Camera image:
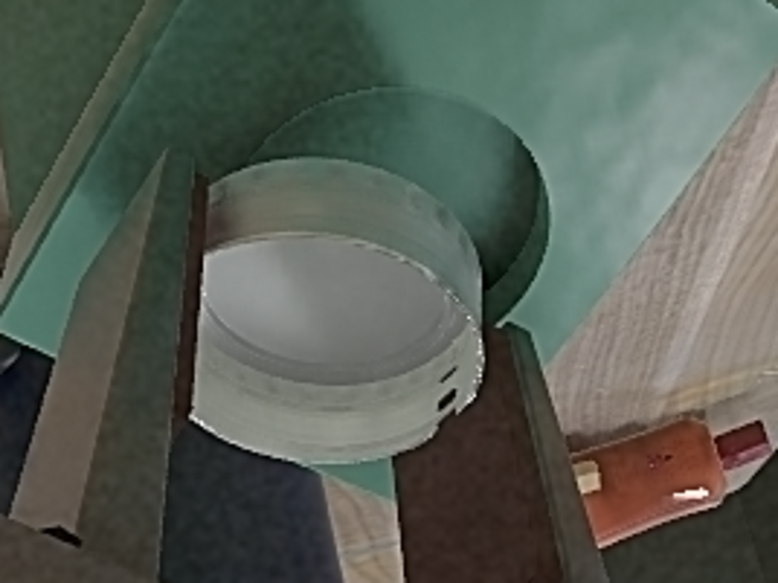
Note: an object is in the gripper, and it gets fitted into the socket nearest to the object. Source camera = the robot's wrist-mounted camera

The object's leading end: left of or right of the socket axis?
left

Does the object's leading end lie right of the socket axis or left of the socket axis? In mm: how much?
left, 8.6 mm

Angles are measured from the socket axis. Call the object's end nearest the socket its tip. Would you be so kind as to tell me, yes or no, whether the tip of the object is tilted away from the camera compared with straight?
No

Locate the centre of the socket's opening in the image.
(389, 234)

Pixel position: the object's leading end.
(323, 275)

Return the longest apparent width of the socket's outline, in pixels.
325 px

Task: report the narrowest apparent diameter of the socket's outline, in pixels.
275 px

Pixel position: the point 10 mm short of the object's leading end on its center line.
(315, 335)

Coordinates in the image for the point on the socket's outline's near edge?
(375, 88)

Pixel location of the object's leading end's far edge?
(340, 379)

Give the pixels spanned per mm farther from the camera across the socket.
6.8

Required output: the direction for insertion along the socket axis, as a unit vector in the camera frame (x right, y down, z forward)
[-0.01, -0.42, 0.91]

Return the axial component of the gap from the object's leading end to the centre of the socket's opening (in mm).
8.6 mm

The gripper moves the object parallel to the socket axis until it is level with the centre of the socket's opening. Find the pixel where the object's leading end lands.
(320, 237)
